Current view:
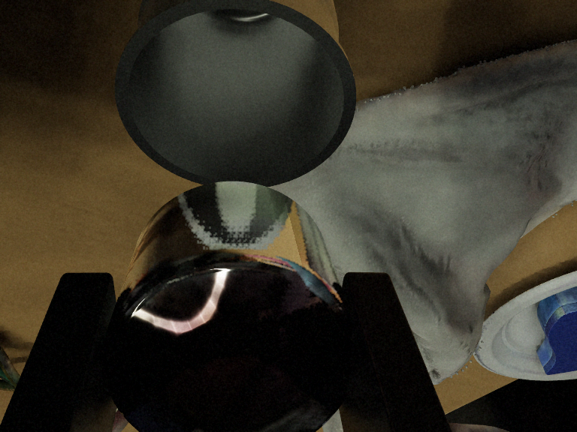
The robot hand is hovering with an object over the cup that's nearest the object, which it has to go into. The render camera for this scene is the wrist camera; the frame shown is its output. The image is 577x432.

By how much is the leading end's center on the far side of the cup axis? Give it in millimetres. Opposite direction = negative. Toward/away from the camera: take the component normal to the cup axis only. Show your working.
Leading end at (232, 270), cup at (237, 107)
Gap along the axis ≈ 45.2 mm
Pushed straight in, it lands at (237, 120)
Its miss has a component of 12.8 px farther from the camera
Scale that way ≈ 3.2 px/mm
Offset = 12.8 / 3.2 = 4.0 mm
Answer: 4.0

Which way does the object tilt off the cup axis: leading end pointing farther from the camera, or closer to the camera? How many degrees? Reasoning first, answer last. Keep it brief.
If it were straight, the object would be seen about 56° from end-on
It's seen about 29° from end-on
Its rear end leans 56 - 29 = 27° closer to the camera, so its leading end points farther from the camera
Answer: Farther, 27°
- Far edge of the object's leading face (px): (230, 350)
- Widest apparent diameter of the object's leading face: 194 px
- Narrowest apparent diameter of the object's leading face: 169 px
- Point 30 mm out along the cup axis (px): (234, 198)
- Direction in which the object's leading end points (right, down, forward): [-0.09, -0.39, 0.92]
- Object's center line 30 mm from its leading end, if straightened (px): (226, 426)
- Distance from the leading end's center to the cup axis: 4.0 mm
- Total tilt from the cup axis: 27°
